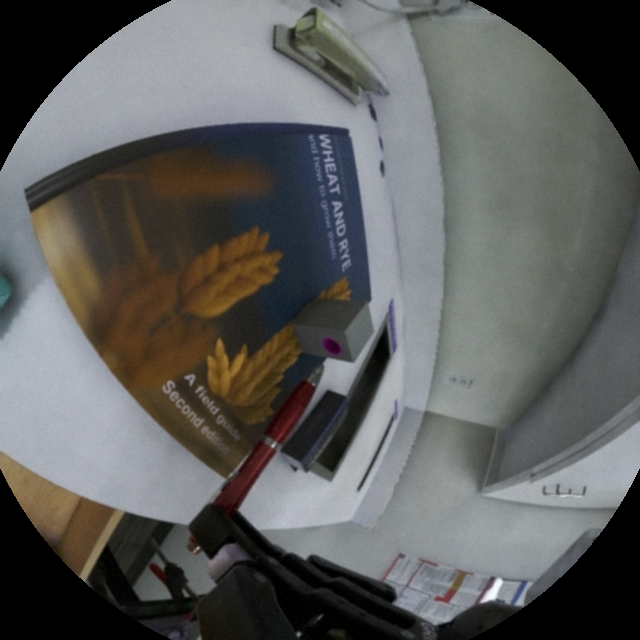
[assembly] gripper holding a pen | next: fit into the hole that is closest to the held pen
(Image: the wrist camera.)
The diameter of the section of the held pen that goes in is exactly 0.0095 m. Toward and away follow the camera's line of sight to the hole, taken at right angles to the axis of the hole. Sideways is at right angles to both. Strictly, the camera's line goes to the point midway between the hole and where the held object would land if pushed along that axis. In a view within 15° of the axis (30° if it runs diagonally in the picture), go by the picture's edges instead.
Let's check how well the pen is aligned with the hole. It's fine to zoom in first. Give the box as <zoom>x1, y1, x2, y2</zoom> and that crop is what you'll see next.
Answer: <zoom>270, 330, 370, 430</zoom>
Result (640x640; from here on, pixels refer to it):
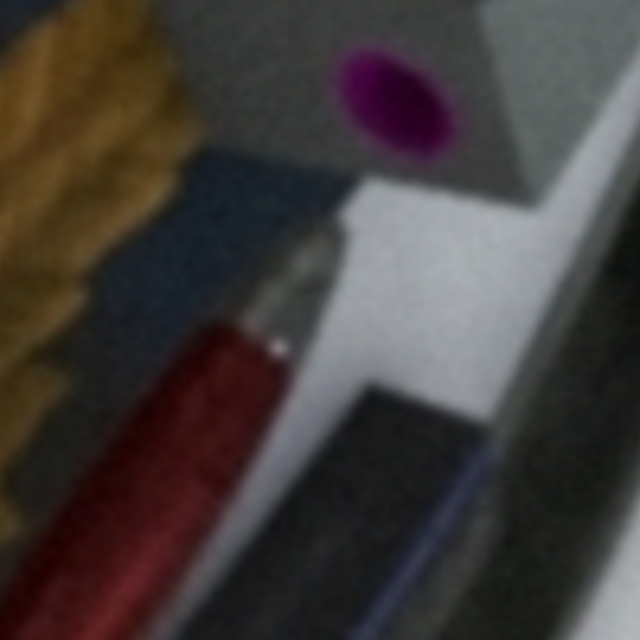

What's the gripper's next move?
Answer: Tilt the pen's tail end 4.6 degrees to the left and 8.0 degrees nearer to the camera, pivoting on its leading end. Shift the pen 2 mm to the left. Then slide it straight in.

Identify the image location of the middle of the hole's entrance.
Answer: [396, 105]

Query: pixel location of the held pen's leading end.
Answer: [333, 222]

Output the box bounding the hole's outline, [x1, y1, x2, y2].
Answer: [347, 60, 446, 148]

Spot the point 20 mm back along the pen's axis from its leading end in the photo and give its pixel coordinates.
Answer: [221, 393]

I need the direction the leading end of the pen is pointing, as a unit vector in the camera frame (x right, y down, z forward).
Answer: [0.50, -0.68, 0.54]

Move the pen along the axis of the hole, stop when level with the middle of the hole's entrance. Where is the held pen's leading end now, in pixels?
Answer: [413, 118]

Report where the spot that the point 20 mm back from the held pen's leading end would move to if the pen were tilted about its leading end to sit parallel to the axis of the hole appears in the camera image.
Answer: [213, 374]

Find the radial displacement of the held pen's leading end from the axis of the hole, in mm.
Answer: 2
